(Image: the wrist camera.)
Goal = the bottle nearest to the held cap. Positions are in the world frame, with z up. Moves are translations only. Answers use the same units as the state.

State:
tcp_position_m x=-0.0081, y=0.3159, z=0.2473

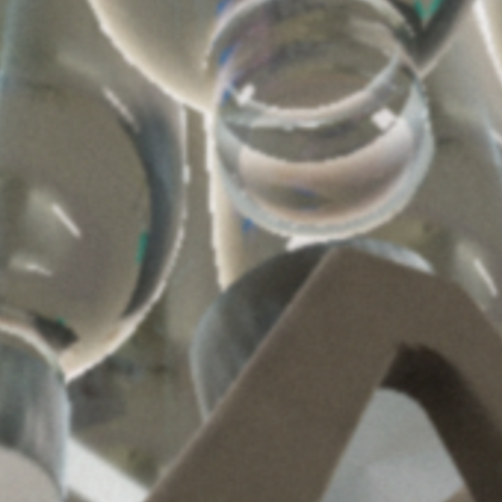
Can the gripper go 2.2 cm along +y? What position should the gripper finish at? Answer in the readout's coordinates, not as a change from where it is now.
x=-0.0081, y=0.3379, z=0.2473

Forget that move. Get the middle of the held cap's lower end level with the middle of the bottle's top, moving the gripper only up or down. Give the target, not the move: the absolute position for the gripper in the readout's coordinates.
x=-0.0081, y=0.3159, z=0.2298
